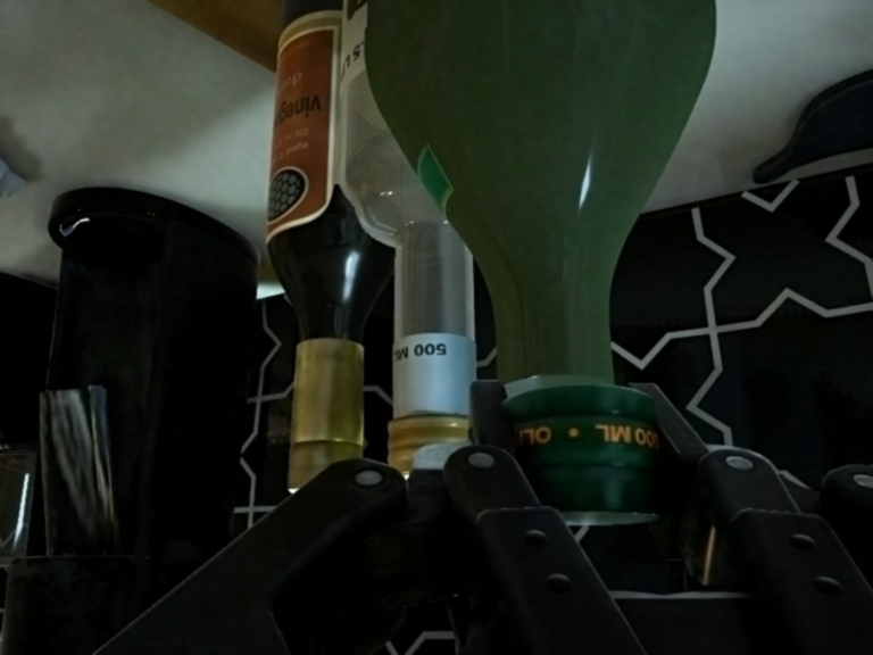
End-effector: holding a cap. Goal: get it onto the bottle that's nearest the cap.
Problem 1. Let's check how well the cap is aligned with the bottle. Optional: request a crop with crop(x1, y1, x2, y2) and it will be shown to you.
crop(500, 240, 820, 560)
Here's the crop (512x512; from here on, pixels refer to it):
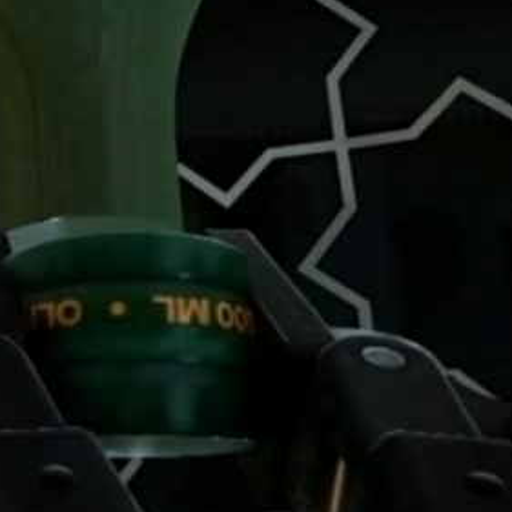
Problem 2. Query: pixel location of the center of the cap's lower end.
(121, 259)
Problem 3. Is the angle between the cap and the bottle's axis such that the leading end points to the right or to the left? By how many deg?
1.0° right
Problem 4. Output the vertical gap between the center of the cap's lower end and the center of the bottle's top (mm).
5.2
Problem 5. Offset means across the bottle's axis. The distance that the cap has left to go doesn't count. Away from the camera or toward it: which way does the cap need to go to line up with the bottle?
away
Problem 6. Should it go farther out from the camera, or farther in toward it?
Farther out from the camera, 10.3 mm.
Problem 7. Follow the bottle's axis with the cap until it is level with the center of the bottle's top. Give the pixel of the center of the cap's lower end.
(118, 220)
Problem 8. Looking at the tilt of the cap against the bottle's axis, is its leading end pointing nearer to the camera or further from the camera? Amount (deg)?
0.6° further
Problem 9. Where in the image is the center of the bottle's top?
(89, 240)
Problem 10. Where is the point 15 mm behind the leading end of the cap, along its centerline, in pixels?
(127, 379)
